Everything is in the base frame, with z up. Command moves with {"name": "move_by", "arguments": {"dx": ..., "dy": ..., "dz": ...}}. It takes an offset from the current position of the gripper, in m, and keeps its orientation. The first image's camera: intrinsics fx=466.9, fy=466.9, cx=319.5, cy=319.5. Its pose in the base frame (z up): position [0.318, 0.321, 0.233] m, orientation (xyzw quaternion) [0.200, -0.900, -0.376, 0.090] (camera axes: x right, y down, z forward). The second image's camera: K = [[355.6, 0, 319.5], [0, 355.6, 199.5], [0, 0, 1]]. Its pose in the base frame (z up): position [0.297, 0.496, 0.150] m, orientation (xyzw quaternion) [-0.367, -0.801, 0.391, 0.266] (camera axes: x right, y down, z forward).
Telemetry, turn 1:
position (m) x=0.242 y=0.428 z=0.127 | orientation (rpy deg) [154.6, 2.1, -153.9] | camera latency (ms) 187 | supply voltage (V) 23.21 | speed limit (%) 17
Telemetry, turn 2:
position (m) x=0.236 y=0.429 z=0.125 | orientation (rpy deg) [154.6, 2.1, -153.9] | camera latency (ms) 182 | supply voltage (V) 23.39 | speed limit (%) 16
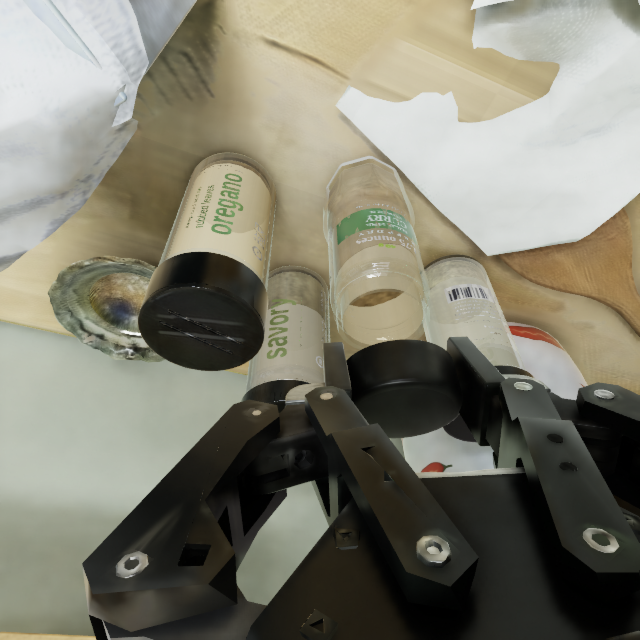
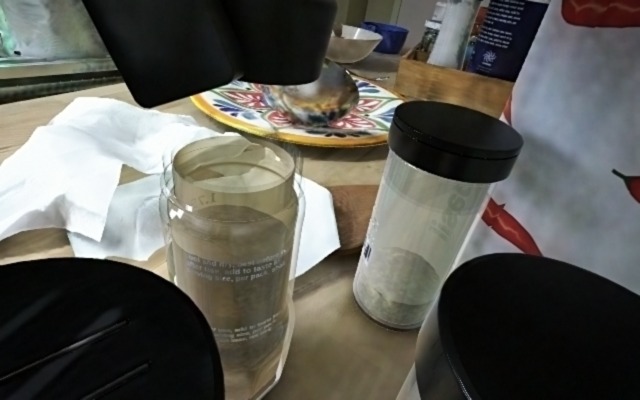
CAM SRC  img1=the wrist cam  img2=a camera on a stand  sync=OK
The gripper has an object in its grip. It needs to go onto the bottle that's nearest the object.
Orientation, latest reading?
[154.6, 2.1, -153.9]

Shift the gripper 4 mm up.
{"name": "move_by", "arguments": {"dx": 0.000, "dy": 0.000, "dz": 0.004}}

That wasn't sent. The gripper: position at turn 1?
x=0.242 y=0.428 z=0.127

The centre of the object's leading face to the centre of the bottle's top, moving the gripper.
{"name": "move_by", "arguments": {"dx": 0.001, "dy": 0.001, "dz": -0.026}}
